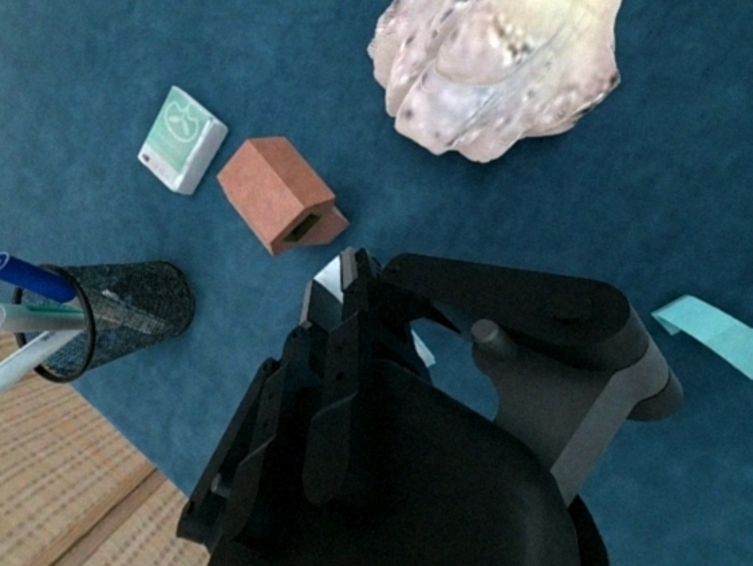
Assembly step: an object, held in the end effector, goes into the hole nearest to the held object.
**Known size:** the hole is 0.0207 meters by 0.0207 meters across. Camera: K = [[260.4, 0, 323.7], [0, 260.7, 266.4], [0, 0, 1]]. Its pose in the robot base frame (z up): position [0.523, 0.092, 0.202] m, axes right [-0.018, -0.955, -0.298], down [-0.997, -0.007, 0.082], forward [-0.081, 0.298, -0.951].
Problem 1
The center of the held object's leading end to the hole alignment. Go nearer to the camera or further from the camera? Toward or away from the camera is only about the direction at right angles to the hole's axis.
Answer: nearer
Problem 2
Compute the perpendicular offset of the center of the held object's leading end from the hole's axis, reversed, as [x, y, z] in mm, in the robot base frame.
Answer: [1.4, -1.7, 8.5]
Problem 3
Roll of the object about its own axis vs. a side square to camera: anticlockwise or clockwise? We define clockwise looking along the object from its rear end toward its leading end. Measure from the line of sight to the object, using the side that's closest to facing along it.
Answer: anticlockwise
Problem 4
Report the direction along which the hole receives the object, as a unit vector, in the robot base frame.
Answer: [0.77, 0.64, 0.00]
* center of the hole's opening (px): [303, 228]
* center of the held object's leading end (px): [330, 261]
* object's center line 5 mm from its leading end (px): [336, 268]
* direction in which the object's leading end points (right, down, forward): [-0.63, -0.77, 0.13]
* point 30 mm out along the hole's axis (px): [338, 271]
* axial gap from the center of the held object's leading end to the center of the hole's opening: 0.0224 m
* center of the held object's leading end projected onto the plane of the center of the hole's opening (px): [306, 231]
